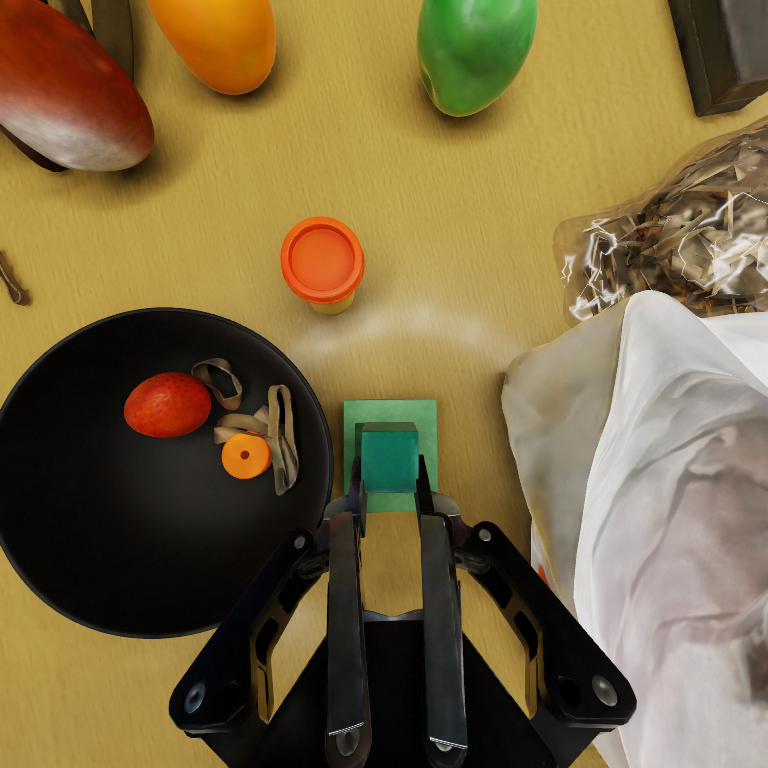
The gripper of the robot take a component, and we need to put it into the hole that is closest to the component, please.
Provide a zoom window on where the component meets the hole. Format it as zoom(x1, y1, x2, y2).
zoom(340, 390, 480, 530)
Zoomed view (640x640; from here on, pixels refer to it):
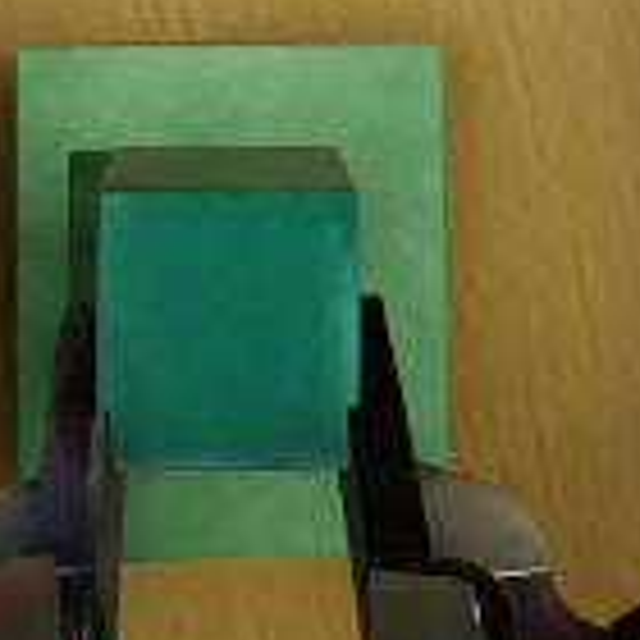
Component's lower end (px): (229, 267)
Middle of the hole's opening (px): (178, 269)
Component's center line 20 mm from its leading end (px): (225, 319)
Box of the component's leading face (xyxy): [117, 143, 342, 391]
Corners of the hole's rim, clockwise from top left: (65, 149), (287, 145), (290, 388), (67, 396)
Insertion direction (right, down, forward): [-0.08, 0.03, 1.00]
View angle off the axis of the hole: 13°
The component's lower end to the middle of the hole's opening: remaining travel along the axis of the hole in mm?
Hard to tell from nearly end-on: roughly 14 to 34 mm. A look from the side would settle it.
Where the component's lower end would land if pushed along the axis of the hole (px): (217, 243)
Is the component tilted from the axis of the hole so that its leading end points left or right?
Right
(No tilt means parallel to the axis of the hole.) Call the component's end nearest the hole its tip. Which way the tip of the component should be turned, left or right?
It should be turned to the left.
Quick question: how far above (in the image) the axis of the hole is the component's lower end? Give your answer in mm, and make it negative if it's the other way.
4
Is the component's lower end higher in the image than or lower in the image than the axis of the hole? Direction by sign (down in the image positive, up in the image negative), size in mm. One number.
-4
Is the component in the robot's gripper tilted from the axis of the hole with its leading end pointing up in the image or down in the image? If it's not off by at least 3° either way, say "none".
Up
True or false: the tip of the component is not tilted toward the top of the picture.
False
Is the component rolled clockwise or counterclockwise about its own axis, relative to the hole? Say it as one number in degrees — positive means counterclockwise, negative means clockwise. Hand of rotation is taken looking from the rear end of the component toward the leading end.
0
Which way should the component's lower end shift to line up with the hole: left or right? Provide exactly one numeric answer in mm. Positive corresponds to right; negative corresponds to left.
-6
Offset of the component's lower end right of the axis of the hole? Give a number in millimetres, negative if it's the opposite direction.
6
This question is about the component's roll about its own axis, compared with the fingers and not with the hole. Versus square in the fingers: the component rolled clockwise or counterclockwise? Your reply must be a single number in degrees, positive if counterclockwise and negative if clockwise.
-3
